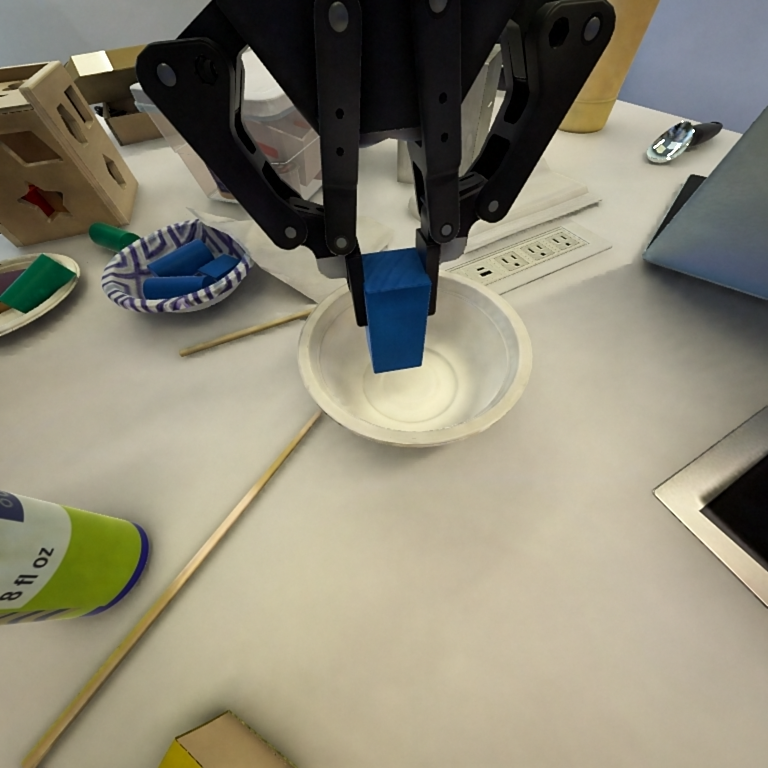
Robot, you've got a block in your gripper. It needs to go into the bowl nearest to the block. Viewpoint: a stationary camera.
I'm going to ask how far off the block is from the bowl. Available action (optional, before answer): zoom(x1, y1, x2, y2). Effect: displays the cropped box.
zoom(150, 170, 600, 620)
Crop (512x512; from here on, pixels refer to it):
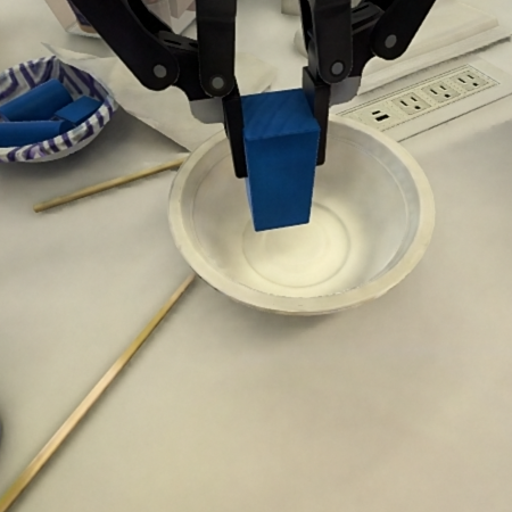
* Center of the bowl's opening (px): (298, 190)
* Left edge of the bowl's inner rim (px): (183, 188)
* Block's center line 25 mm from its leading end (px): (276, 174)
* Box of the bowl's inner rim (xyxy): [182, 117, 419, 297]
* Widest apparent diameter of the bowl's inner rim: 238 px
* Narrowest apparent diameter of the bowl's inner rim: 179 px
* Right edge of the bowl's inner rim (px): (418, 191)
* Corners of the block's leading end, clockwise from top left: (246, 192), (297, 184), (310, 223), (254, 233)
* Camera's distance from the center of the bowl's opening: 20.9 cm
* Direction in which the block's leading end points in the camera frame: [0.03, 0.56, 0.83]
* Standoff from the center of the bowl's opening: 7.0 mm
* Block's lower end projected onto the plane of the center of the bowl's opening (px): (277, 215)
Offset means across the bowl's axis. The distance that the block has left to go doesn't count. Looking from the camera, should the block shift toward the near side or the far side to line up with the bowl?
Far side
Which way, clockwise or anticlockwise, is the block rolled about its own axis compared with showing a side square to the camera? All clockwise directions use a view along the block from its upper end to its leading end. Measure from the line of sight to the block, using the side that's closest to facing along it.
Anticlockwise
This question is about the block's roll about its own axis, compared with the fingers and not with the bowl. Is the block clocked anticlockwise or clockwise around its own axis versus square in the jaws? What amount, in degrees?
1 degree anticlockwise
